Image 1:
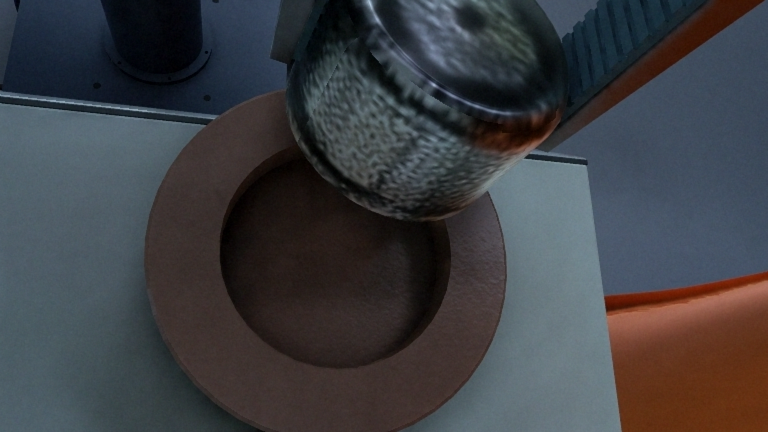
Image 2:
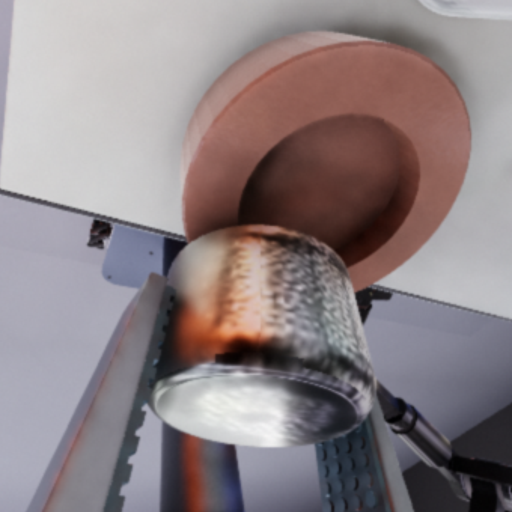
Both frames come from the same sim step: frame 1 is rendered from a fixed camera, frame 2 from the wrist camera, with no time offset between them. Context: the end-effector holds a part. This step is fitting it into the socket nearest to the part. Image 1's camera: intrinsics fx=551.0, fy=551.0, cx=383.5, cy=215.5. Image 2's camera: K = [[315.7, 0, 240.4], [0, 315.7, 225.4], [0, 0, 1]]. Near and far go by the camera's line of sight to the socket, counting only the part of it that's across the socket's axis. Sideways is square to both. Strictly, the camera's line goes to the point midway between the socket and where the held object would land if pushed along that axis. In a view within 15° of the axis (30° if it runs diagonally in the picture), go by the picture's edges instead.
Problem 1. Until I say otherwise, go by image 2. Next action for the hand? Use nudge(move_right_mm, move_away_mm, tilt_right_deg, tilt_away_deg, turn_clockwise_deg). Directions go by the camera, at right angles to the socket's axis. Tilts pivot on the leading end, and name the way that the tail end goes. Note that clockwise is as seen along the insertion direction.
nudge(35.2, -12.5, 15, 0, 0)
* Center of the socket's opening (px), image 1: (341, 247)
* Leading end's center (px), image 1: (393, 123)
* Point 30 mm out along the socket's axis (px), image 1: (367, 214)
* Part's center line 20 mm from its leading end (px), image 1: (427, 77)
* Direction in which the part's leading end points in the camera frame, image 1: [-0.41, 0.46, 0.79]
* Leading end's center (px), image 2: (257, 290)
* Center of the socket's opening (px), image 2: (330, 209)
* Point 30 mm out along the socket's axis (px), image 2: (374, 268)
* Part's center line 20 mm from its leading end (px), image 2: (256, 342)
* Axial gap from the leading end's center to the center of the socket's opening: 9.0 mm
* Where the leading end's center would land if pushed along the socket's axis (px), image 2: (252, 273)
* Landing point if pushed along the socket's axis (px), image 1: (385, 136)
